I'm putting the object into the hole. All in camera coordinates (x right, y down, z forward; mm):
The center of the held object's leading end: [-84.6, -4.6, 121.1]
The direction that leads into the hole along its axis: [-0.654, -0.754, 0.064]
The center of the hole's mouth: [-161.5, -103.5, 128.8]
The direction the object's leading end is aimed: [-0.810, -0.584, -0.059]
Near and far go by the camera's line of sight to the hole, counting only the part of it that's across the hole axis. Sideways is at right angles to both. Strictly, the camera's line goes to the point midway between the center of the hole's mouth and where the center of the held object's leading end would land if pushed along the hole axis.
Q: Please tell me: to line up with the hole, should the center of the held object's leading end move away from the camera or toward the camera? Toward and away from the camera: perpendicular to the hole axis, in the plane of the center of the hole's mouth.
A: Toward
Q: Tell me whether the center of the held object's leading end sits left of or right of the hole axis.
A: Left
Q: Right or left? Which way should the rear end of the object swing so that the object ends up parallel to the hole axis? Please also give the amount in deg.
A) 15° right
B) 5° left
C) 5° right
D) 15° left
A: D
